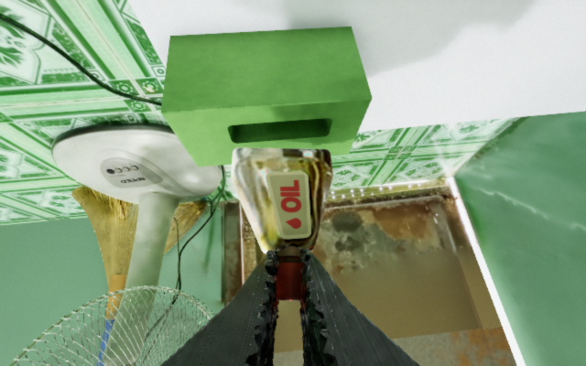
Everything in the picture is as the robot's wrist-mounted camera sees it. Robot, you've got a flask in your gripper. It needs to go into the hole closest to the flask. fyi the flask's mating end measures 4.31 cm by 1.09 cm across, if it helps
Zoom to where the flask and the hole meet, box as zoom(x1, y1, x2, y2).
zoom(140, 80, 400, 340)
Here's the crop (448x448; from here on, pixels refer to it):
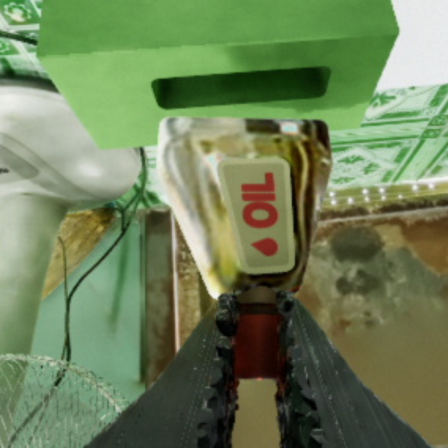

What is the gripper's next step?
Roll the flask 9° counterclockwise, as seen from its tail end. Then push it straight in.

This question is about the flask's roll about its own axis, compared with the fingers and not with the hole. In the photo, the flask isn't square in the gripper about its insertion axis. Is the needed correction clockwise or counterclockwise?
Counterclockwise

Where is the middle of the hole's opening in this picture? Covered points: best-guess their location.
[242, 88]

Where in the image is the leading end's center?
[244, 125]

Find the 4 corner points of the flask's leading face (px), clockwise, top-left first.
[159, 113], [328, 116], [316, 136], [161, 135]

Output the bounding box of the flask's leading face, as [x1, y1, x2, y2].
[159, 113, 328, 136]

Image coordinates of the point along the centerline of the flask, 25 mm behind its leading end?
[252, 216]

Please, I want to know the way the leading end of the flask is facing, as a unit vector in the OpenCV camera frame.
[-0.09, -0.91, 0.41]

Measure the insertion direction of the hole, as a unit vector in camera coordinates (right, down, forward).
[-0.11, -0.91, 0.40]

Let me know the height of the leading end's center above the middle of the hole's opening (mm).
11.2

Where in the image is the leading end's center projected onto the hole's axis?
[246, 124]

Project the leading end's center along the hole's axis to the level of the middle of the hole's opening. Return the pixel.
[240, 90]
